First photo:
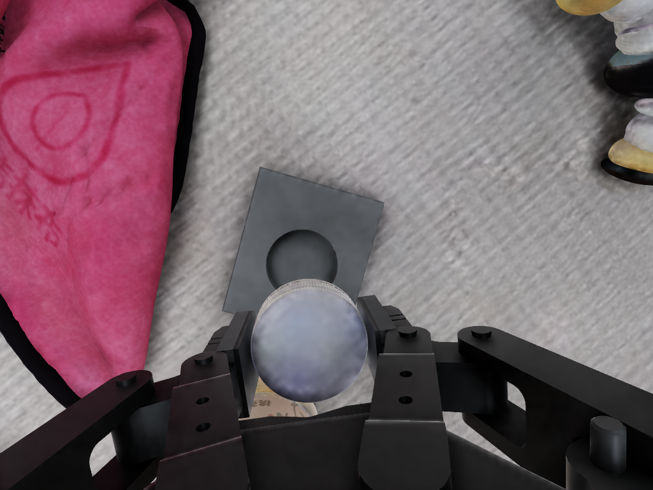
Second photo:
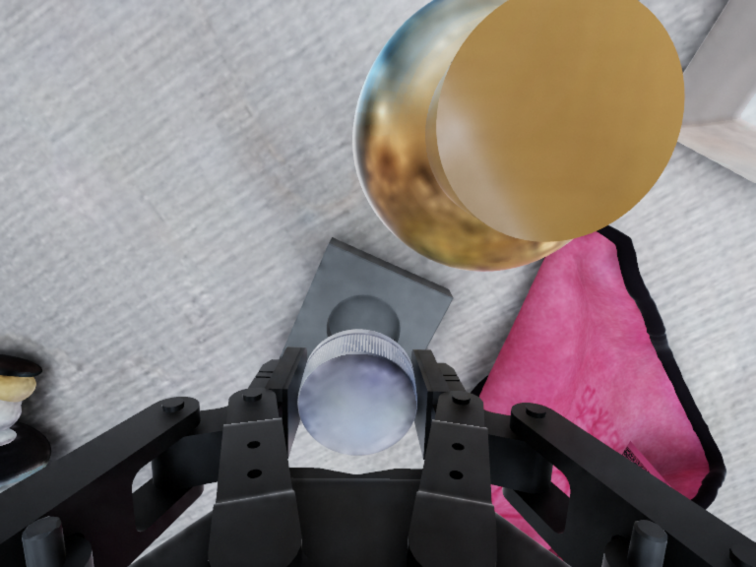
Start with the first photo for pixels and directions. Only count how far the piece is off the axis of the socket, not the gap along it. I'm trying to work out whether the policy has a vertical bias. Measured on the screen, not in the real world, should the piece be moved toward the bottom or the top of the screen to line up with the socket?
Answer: Top

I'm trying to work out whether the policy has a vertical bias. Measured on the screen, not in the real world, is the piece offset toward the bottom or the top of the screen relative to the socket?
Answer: Bottom

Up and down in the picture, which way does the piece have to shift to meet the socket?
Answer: Up
